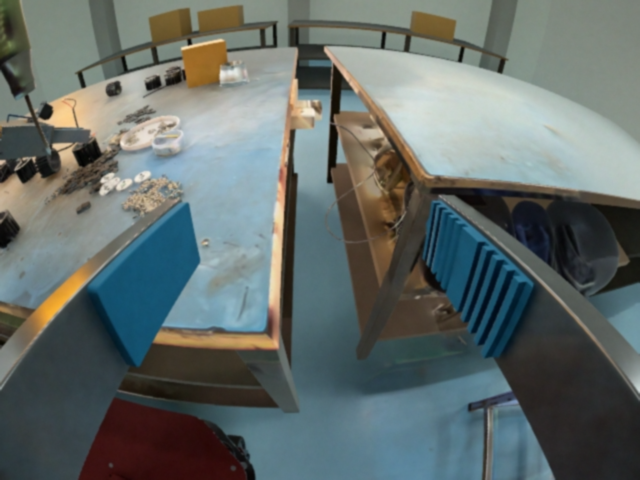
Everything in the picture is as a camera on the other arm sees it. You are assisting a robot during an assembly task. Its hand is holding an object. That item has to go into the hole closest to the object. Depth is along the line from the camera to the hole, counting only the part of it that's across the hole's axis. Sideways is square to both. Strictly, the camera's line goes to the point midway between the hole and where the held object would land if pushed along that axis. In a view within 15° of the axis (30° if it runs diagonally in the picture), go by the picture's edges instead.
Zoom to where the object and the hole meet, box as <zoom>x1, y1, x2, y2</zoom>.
<zoom>30, 90, 130, 190</zoom>
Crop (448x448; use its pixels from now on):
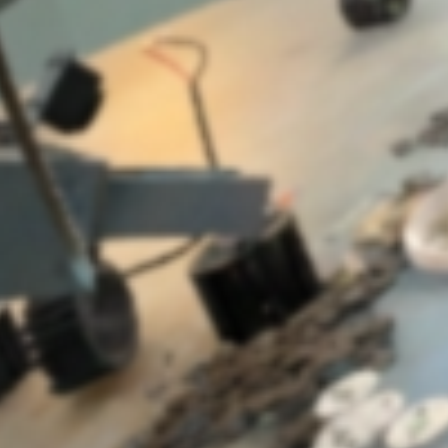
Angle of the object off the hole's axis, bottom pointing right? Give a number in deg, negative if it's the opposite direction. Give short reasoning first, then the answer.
Bottom at [243, 227]
10 mm back along its center line: [233, 207]
If it were straight, that would be at [234, 206]
The difference has a component of 1.8 px left
At about 2.43 px/mm, that's 1.8 / 2.43 = 0.7 mm
Its back end leans asin(0.7 / 10) = 4° that way, so its bottom points right
So: 4
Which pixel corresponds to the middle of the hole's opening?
[238, 238]
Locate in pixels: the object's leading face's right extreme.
[269, 210]
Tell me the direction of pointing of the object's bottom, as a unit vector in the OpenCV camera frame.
[-0.04, 0.58, 0.81]
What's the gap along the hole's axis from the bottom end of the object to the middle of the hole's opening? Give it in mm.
2.5 mm
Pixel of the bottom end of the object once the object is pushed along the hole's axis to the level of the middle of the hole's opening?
[245, 232]
